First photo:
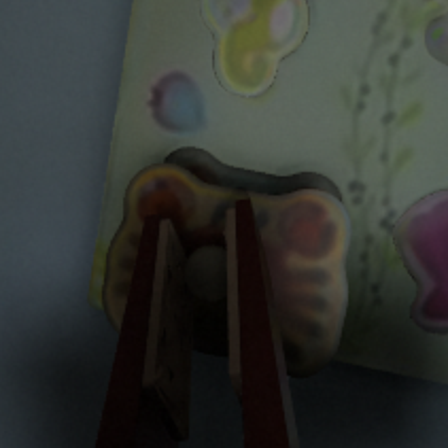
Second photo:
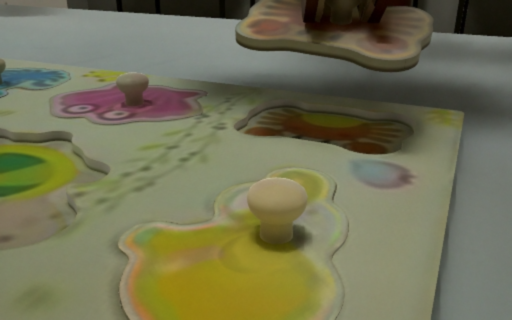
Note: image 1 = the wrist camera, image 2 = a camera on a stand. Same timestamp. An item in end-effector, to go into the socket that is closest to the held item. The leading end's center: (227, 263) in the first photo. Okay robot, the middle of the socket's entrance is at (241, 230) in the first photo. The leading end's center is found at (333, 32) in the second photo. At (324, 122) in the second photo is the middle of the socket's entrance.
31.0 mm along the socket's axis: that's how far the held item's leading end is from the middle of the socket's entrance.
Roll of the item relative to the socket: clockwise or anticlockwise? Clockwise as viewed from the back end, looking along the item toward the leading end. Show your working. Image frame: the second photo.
Across its leading end, its midline runs from (249, 19) to (428, 46)
Matched to the socket, that would run from (251, 17) to (427, 48)
So it's rolled about 3° anticlockwise
Answer: Anticlockwise
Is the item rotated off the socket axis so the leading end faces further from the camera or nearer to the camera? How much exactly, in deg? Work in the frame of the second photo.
Further, 14 degrees
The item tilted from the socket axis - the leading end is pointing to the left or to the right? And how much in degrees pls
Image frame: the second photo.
Left, 1 degree
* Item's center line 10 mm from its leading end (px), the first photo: (221, 267)
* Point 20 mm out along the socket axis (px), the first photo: (235, 249)
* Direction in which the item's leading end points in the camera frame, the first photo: [0.14, 0.12, 0.98]
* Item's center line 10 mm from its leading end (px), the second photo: (336, 1)
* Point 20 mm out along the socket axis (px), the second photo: (328, 66)
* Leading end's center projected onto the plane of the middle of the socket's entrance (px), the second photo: (327, 122)
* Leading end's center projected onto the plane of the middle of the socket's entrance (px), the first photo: (237, 230)
